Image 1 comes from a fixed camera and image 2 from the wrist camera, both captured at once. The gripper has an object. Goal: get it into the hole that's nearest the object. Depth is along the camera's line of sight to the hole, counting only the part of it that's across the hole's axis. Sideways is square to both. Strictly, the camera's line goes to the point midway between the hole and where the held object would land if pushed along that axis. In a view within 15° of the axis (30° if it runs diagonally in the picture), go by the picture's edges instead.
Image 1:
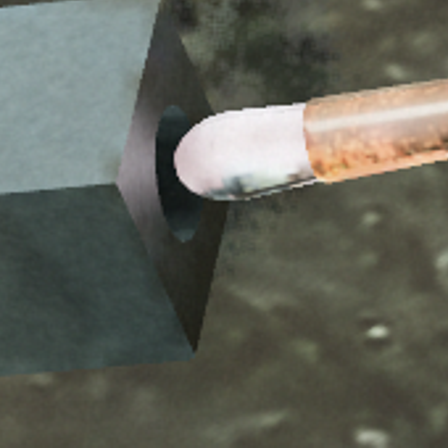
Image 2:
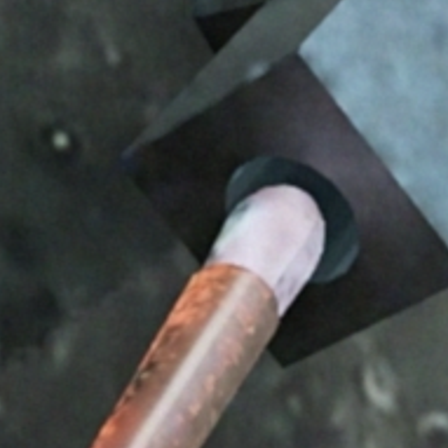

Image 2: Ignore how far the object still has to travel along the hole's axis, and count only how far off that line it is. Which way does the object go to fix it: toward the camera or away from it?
Away from the camera, 3.1 mm.
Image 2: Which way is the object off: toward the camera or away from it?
Toward the camera, 3.1 mm.
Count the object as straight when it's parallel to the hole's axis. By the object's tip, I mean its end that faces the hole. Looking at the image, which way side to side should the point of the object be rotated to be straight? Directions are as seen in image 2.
Right
